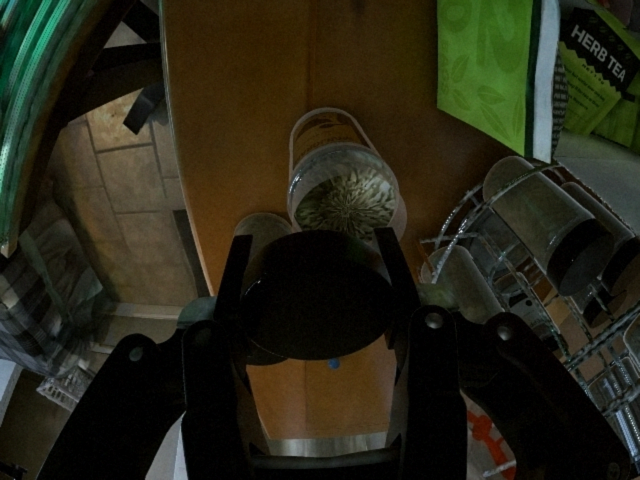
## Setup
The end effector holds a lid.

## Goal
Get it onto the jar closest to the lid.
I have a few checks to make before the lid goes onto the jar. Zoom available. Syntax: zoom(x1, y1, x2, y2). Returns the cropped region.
zoom(190, 80, 450, 340)
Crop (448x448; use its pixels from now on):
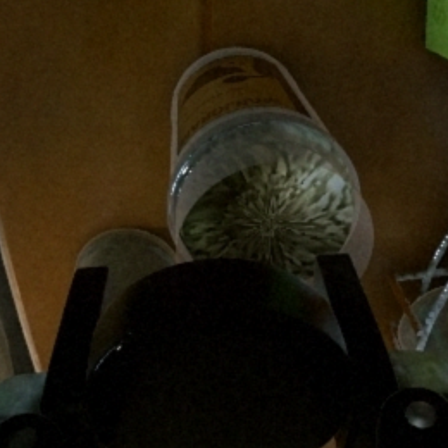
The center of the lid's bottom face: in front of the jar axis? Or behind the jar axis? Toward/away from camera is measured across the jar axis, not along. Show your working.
Leading end at [216, 360], jar at [269, 224]
Gap along the axis ≈ 30.0 mm
Pushed straight on, it lands at [208, 261]
Its miss has a component of 26.1 px away from the viewer
Scale that way ≈ 3.78 px/mm
Offset = 26.1 / 3.78 = 6.9 mm
Final answer: behind
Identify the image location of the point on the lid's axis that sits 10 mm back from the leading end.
[220, 404]
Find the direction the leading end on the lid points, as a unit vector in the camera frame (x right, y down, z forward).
[-0.07, -0.59, 0.80]
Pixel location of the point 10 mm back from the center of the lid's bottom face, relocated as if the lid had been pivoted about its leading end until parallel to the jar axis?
[220, 405]
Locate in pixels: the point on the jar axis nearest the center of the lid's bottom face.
[295, 319]
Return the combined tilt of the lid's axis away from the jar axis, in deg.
1°
